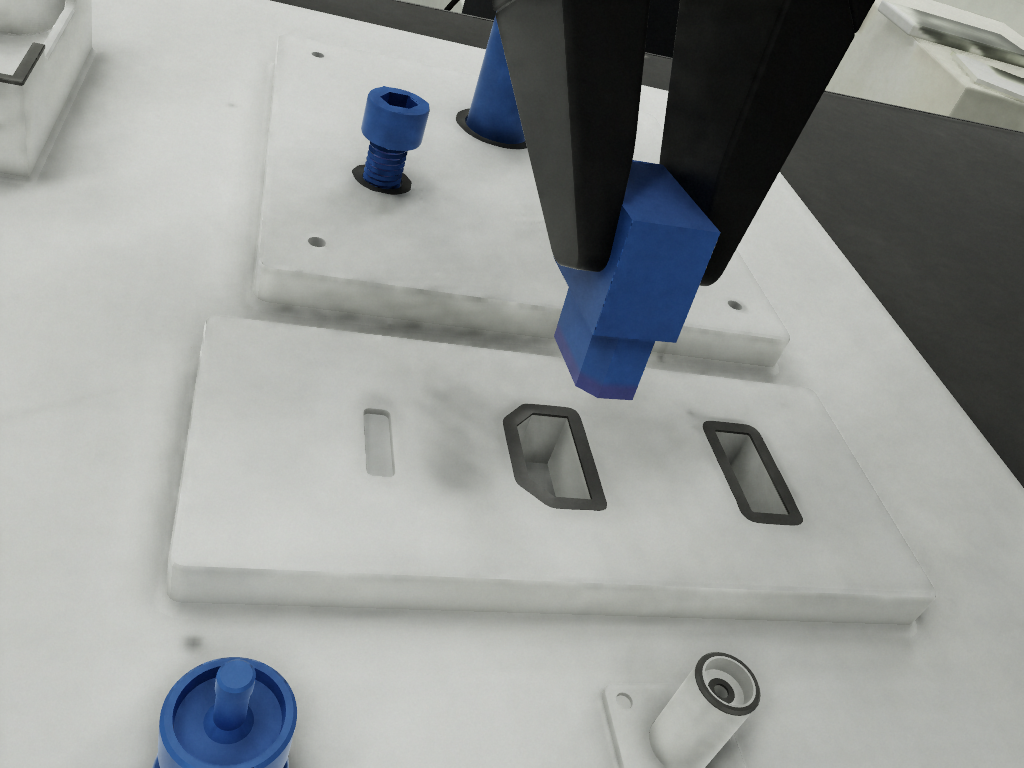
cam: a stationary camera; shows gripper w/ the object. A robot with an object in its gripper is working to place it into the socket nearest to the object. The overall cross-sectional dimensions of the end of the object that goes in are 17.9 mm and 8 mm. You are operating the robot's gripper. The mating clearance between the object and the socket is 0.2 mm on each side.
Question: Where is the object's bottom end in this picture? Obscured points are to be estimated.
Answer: [589, 362]
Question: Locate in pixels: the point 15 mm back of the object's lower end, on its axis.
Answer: [620, 272]
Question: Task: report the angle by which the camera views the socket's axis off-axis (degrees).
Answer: 49
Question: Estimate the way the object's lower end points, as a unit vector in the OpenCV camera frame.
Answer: [-0.23, 0.81, 0.54]
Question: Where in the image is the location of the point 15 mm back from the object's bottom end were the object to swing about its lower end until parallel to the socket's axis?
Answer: [625, 279]
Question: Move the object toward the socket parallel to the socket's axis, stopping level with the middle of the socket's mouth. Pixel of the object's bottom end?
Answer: [549, 454]
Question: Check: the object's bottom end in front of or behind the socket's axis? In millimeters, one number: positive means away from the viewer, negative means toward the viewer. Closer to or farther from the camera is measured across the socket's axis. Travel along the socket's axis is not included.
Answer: -0.4
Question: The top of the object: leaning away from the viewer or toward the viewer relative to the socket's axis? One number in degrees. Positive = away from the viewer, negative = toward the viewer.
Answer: +4
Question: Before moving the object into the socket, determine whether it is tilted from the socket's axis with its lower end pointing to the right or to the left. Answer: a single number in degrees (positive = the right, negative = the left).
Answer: +4
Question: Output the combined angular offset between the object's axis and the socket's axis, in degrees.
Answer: 6
